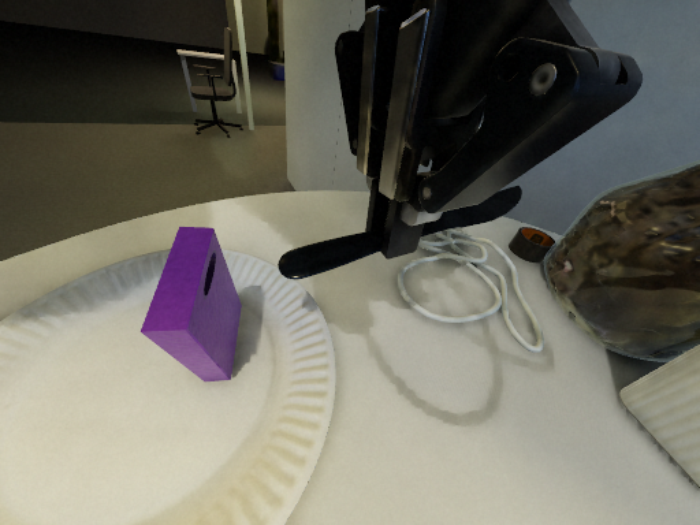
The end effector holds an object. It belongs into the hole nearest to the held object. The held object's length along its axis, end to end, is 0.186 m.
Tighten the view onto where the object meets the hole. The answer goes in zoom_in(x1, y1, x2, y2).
zoom_in(100, 160, 380, 440)
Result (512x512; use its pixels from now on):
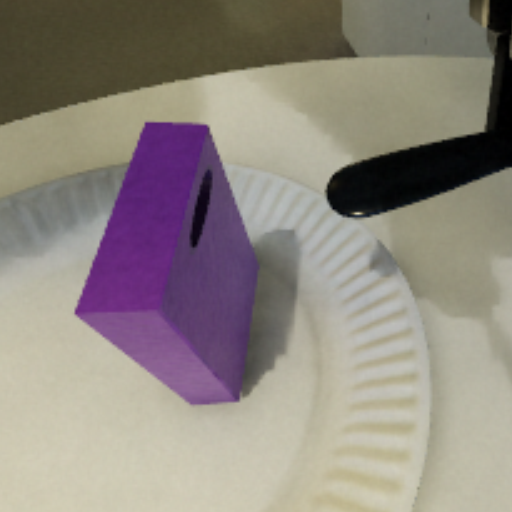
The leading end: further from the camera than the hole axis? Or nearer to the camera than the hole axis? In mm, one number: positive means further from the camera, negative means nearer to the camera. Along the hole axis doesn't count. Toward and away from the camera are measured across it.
1.0
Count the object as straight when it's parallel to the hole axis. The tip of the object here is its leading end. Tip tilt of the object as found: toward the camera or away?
As found, the tip is tilted 6° toward the camera.
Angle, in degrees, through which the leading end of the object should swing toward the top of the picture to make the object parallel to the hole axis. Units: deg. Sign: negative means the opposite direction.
18
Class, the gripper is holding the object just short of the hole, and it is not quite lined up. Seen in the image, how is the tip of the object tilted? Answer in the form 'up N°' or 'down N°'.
down 18°
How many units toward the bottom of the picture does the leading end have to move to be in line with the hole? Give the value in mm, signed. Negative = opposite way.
1.9
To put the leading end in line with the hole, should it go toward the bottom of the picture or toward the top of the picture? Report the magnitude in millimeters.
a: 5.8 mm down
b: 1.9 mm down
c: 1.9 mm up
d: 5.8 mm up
b
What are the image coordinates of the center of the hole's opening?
(201, 206)
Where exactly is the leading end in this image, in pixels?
(327, 200)
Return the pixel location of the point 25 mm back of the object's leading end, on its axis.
(408, 175)
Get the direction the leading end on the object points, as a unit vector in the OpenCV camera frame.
[-0.91, 0.29, -0.29]
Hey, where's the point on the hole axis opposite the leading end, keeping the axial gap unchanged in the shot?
(326, 206)
